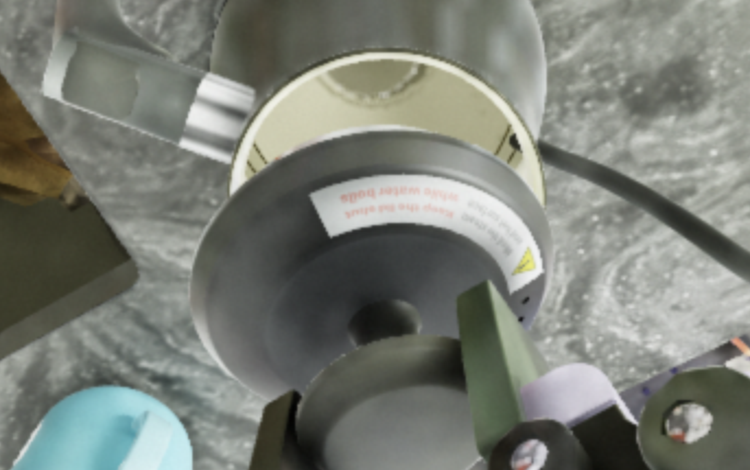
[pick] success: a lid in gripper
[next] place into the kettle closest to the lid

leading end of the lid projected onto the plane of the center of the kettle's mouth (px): (367, 221)
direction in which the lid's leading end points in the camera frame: [-0.13, -0.46, 0.88]
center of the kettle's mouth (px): (386, 205)
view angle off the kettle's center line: 24.1°
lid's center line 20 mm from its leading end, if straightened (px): (368, 294)
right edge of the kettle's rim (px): (537, 200)
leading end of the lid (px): (368, 248)
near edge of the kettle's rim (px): (380, 58)

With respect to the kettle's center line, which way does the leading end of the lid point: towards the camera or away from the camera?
towards

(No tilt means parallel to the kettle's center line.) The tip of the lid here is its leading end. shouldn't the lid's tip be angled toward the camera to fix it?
no

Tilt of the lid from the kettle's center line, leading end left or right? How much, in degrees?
7.7° left

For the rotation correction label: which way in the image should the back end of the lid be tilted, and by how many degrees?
Left, 7.7°
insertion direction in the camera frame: [0.02, -0.21, 0.98]
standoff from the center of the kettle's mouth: 14.1 mm
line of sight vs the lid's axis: 43.9°

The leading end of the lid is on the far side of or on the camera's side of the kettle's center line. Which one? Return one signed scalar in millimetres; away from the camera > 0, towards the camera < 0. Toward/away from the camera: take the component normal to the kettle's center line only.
4.2
